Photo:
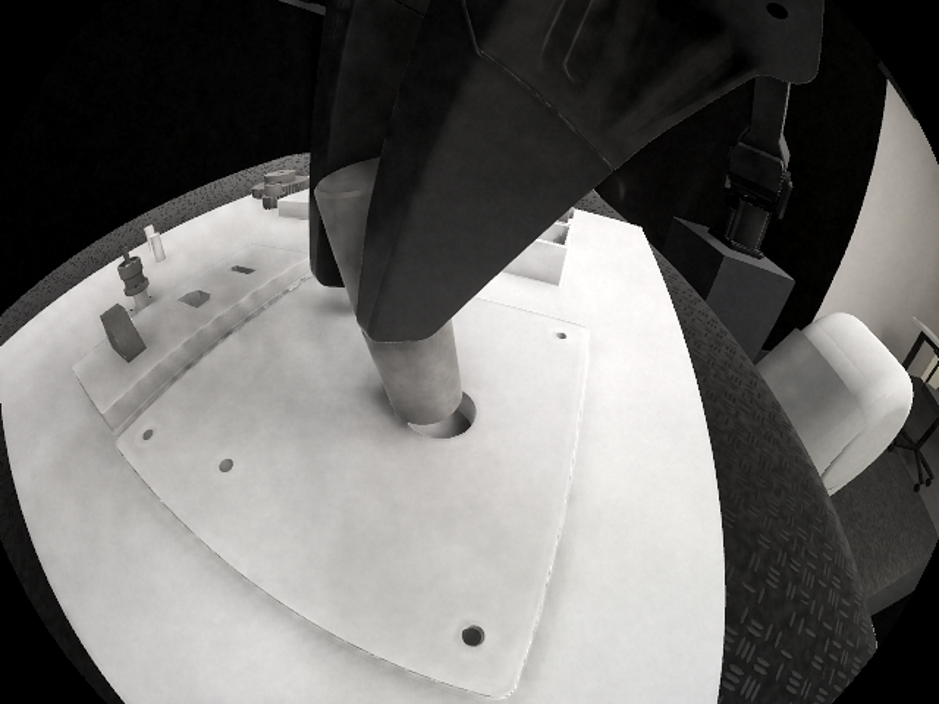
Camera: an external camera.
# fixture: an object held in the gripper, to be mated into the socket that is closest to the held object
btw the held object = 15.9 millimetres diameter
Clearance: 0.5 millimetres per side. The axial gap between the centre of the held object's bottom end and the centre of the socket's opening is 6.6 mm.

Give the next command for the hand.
Tilt the object's top 9 degrees right and 8 degrees to the far side, pivoting on its leading end. Move the object 3.1 mm right and 1.8 mm to the far side. Then slide it straight in.
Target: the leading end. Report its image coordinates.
[426, 395]
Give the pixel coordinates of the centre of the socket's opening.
[439, 409]
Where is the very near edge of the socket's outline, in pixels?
[439, 438]
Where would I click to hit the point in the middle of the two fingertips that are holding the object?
[372, 310]
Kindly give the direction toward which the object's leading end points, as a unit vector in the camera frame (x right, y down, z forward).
[0.07, 0.68, 0.73]
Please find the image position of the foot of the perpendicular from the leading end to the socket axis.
[440, 389]
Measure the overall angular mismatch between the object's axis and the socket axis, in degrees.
12
